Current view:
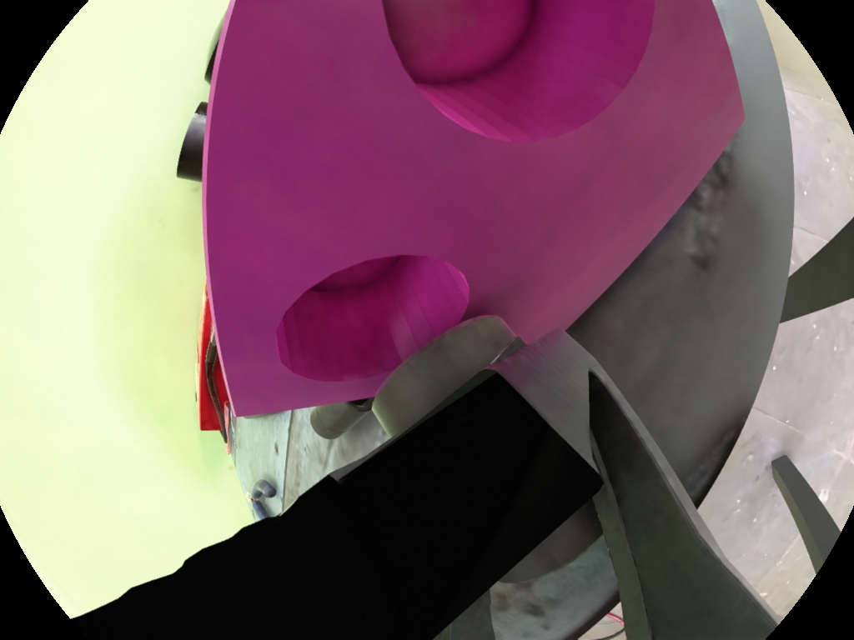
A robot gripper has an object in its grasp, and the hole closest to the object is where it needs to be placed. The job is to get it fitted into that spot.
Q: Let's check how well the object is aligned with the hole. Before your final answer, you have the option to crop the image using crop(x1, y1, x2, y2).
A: crop(250, 140, 730, 620)
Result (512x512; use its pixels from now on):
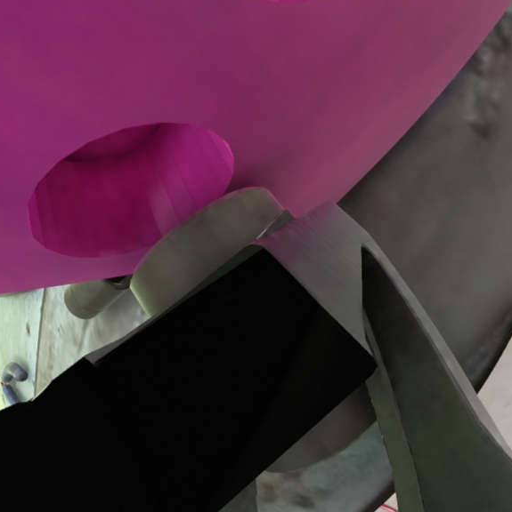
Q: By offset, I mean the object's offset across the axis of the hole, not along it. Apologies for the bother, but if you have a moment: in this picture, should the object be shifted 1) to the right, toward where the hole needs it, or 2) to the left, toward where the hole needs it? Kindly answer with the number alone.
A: 2
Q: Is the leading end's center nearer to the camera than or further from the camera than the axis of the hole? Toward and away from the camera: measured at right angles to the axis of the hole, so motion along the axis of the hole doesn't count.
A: Further
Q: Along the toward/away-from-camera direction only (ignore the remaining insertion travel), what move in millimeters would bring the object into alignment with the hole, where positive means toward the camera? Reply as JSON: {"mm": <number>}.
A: {"mm": 12.1}
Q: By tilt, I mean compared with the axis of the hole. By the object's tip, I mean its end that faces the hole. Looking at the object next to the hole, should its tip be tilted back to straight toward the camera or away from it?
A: Its tip should be tilted back away from the camera.
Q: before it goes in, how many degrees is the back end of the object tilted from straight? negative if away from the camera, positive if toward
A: -6°
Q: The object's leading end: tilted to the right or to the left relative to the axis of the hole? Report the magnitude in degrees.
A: 11° left
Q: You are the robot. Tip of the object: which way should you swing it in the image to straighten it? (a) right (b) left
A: a
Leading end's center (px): (199, 239)
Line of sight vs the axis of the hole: 59°
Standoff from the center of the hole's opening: 4.0 mm
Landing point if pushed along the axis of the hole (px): (190, 220)
